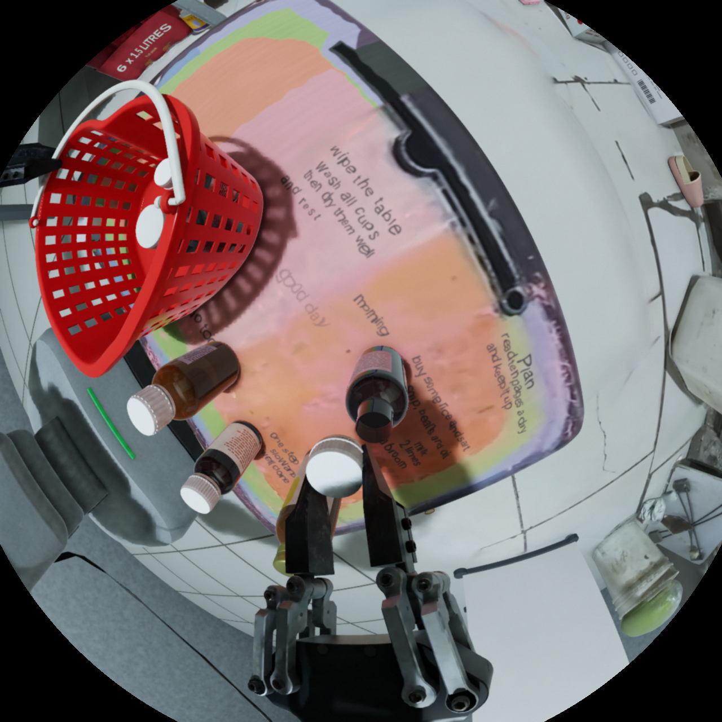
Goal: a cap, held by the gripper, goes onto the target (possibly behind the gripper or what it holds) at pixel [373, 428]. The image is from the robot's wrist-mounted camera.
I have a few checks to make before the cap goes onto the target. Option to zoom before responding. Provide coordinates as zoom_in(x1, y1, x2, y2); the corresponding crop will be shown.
zoom_in(270, 390, 410, 530)
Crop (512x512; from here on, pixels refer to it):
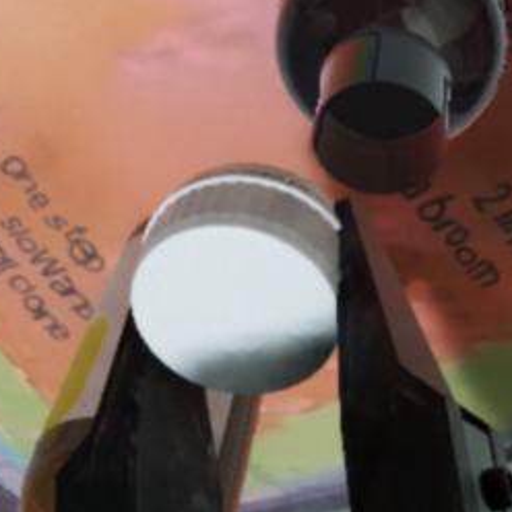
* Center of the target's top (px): (379, 139)
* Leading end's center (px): (255, 248)
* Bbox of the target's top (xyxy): [311, 80, 448, 194]
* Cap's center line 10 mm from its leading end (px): (242, 287)
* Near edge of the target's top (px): (392, 81)
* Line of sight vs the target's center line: 33°
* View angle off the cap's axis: 34°
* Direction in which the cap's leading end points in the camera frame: [0.10, -0.21, 0.97]
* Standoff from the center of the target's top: 21.2 mm
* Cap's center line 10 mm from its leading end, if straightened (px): (243, 294)
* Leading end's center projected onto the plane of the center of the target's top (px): (277, 164)

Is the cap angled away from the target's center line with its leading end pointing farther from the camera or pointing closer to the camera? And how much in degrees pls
7° farther

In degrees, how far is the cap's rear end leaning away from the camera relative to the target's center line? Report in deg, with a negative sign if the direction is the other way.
-7

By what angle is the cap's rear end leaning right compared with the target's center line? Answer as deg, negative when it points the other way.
-1

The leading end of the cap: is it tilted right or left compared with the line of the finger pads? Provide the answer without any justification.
Left

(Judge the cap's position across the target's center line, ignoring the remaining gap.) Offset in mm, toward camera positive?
-7.9 mm

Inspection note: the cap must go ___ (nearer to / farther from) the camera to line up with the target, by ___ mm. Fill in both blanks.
Nearer to, 7.9 mm
